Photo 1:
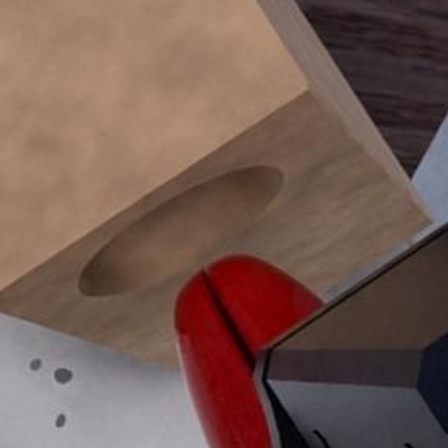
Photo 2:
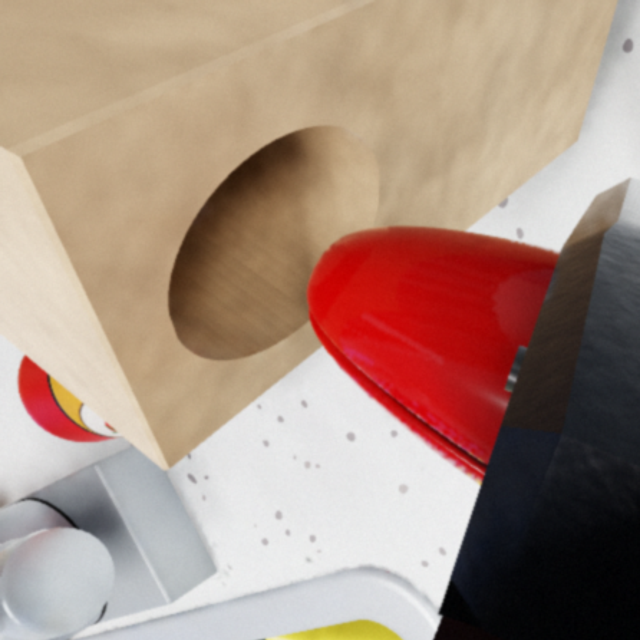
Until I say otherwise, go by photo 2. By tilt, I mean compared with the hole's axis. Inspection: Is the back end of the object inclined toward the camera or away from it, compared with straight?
The back end is inclined 5° away from the camera.
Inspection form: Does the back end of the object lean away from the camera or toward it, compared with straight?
The back end leans 5° away from the camera.
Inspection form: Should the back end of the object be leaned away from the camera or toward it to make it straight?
The back end should be leaned 5° toward the camera.
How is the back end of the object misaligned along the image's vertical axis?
Tilted up
